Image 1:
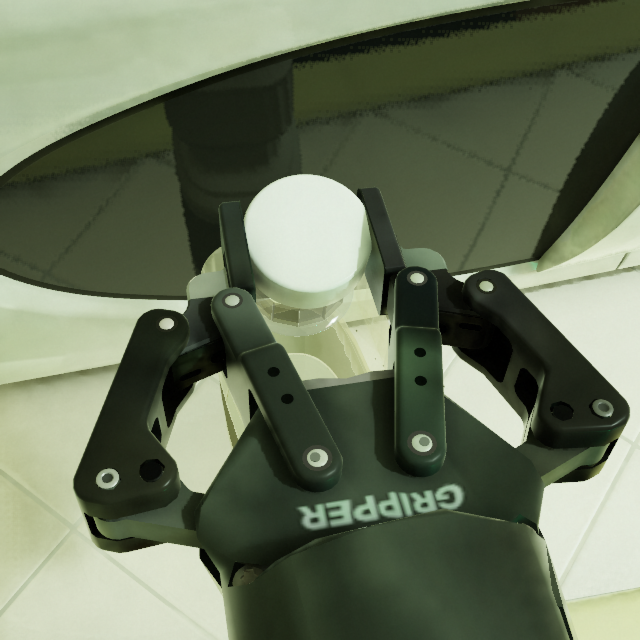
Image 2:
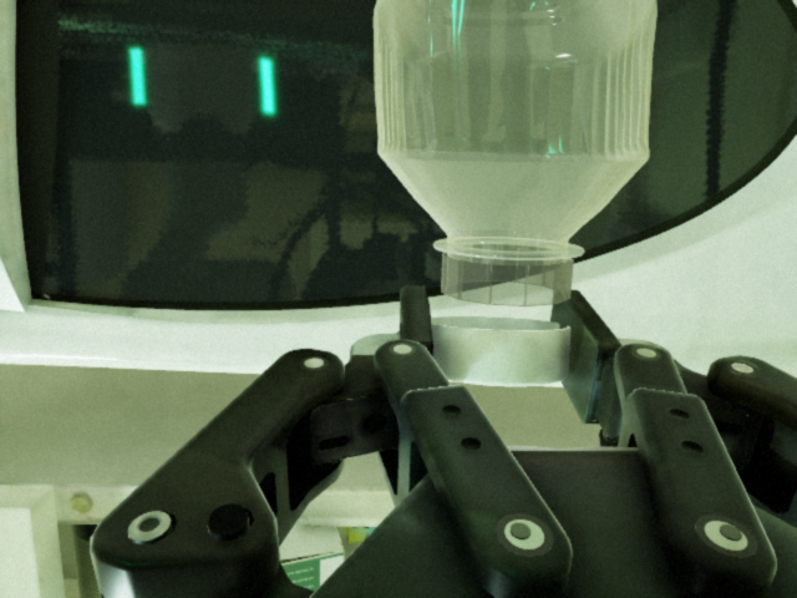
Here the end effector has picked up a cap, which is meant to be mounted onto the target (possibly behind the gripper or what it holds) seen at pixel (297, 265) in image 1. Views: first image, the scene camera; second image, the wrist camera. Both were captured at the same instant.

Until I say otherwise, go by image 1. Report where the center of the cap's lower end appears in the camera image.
(304, 249)

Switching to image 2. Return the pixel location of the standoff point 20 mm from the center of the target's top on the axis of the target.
(499, 362)

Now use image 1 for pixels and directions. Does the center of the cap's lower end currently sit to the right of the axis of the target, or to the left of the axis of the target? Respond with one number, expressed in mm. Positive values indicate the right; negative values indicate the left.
+2

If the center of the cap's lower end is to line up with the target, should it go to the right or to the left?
left

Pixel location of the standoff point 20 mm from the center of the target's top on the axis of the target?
(299, 229)

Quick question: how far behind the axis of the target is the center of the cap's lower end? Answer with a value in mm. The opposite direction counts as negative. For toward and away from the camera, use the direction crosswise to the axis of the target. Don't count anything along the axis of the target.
0

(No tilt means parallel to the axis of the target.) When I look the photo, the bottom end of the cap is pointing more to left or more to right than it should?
left

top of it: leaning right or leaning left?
right

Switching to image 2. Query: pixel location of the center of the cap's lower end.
(494, 322)

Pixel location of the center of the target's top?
(504, 292)

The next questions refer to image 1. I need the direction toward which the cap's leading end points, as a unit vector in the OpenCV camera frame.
[-0.10, 0.35, 0.93]

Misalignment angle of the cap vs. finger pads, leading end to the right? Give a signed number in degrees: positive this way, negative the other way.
-1

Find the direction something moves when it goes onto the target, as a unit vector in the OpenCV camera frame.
[-0.06, 0.49, 0.87]

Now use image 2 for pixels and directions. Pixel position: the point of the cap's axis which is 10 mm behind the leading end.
(493, 358)

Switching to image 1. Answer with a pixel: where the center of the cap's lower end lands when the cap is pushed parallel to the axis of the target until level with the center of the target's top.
(303, 264)

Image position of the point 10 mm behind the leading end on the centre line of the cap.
(307, 236)

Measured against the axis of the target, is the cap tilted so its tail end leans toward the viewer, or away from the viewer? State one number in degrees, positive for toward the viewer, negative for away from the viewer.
+9

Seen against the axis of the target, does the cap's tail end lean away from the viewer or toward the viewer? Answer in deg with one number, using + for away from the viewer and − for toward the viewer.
-9

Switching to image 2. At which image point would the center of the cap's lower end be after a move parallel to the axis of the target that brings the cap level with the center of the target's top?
(496, 291)
